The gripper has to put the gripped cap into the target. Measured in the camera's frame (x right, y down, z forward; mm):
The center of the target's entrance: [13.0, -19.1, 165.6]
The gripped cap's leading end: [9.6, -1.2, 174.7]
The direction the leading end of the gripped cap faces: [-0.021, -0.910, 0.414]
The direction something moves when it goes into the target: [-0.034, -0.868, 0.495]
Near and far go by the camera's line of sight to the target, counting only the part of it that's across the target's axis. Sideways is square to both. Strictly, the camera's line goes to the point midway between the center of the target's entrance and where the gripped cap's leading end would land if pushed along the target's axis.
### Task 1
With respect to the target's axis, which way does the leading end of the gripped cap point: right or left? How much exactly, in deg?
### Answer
Right, 1.2°
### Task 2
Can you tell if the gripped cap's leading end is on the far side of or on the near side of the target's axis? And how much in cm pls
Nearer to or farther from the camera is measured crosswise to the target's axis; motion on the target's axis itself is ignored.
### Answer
Far side, 1.63 cm
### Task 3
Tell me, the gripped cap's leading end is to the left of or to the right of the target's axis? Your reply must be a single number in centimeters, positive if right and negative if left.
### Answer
-0.54
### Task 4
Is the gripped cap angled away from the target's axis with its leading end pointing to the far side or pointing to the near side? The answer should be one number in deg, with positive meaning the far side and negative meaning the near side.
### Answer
-5.1
